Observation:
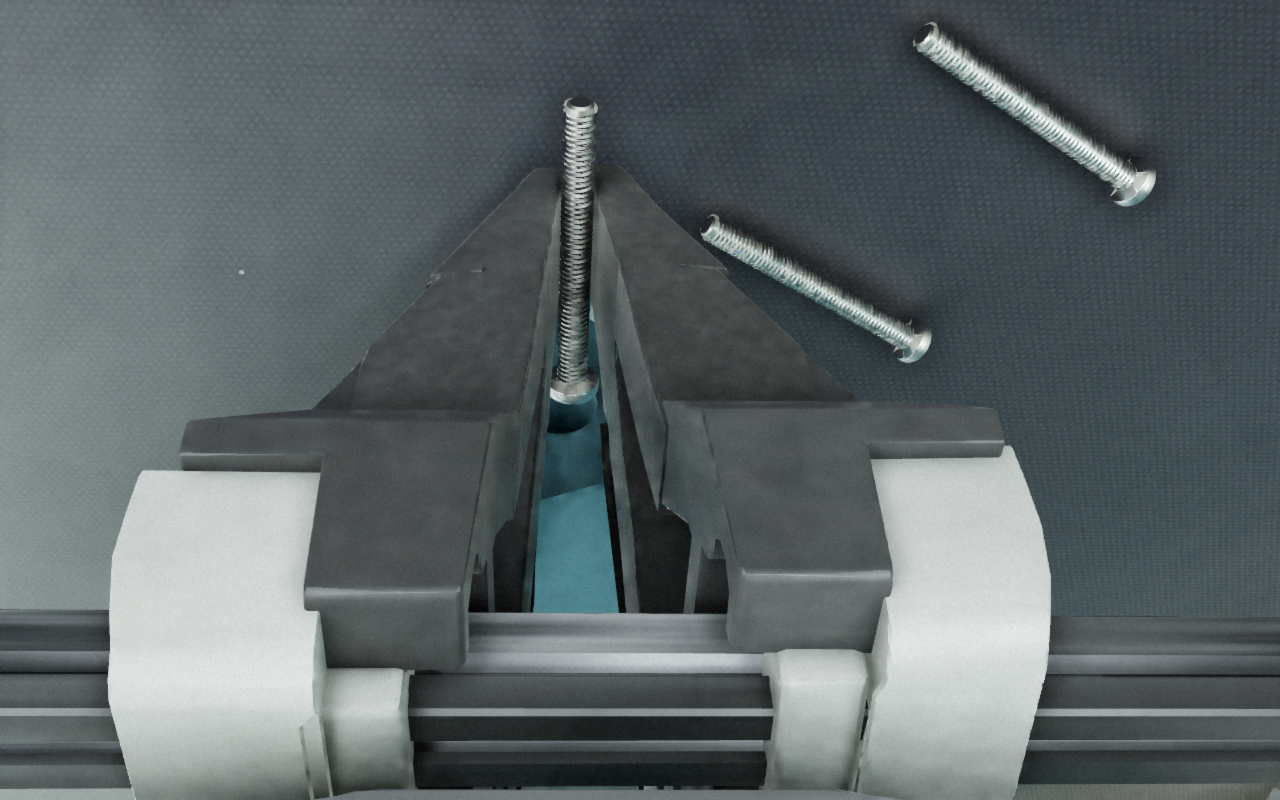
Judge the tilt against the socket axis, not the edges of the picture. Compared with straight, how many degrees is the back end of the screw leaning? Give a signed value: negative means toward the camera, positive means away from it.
+13.1°
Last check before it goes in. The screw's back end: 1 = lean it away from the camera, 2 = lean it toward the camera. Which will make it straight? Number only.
2
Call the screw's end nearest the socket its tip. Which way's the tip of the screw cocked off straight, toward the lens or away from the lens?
Toward
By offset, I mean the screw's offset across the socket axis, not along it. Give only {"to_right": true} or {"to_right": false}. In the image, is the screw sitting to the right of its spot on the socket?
{"to_right": true}
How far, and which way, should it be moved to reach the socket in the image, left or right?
1.5 mm left
